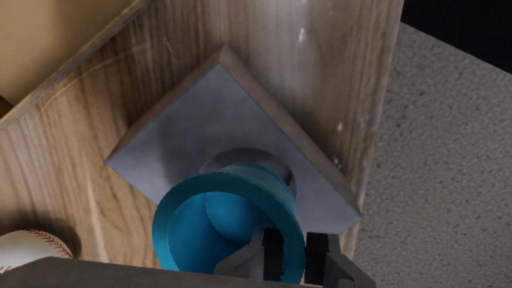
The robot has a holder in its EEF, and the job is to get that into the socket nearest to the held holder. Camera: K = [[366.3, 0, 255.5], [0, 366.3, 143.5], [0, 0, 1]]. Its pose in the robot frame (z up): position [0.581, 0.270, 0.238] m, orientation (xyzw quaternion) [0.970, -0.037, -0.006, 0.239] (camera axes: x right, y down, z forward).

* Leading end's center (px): (248, 207)
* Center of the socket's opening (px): (245, 192)
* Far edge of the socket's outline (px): (244, 232)
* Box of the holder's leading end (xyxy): [204, 162, 295, 248]
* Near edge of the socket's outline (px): (246, 147)
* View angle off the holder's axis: 32°
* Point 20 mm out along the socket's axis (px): (244, 212)
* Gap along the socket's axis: 21.8 mm
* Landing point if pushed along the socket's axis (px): (249, 185)
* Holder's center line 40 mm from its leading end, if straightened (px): (247, 259)
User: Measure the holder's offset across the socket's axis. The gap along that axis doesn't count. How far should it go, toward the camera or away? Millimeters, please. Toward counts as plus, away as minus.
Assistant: -5.2 mm
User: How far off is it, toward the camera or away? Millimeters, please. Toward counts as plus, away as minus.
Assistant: +5.2 mm
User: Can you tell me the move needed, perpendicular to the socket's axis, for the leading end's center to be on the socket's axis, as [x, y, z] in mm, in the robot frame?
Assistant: [-2.8, -5.0, 0.0]
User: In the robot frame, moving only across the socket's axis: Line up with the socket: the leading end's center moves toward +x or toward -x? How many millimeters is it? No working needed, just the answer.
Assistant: -x, 2.8 mm
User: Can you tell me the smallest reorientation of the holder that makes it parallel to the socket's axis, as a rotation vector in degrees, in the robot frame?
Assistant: [10, 14, 0]
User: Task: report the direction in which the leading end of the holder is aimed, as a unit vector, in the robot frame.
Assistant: [0.24, -0.18, -0.95]
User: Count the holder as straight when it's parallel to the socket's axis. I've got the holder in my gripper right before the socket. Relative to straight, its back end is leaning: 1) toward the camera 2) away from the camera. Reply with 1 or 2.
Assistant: 1
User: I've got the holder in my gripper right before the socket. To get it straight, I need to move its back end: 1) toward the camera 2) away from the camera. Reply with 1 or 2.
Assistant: 2
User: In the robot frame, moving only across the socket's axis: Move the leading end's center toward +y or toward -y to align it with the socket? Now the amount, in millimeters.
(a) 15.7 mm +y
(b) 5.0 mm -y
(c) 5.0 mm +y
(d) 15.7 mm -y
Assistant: b
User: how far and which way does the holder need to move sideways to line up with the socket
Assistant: 2.3 mm left
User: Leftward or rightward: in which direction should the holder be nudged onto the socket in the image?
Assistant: Leftward
